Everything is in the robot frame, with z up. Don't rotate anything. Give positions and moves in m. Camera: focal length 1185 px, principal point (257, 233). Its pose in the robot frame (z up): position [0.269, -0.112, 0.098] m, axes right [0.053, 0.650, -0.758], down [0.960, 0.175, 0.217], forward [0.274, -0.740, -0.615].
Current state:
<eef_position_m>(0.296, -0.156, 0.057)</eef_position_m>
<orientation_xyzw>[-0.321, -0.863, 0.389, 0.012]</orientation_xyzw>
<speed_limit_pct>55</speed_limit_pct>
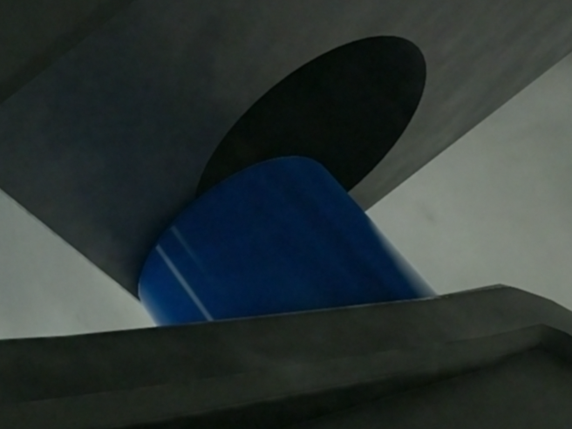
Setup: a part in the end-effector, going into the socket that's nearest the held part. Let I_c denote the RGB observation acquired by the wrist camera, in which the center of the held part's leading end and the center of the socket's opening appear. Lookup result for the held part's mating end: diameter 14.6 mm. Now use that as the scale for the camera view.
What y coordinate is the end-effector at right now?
-0.156 m
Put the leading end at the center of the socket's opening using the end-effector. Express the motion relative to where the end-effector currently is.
(-0.006, 0.004, -0.003)
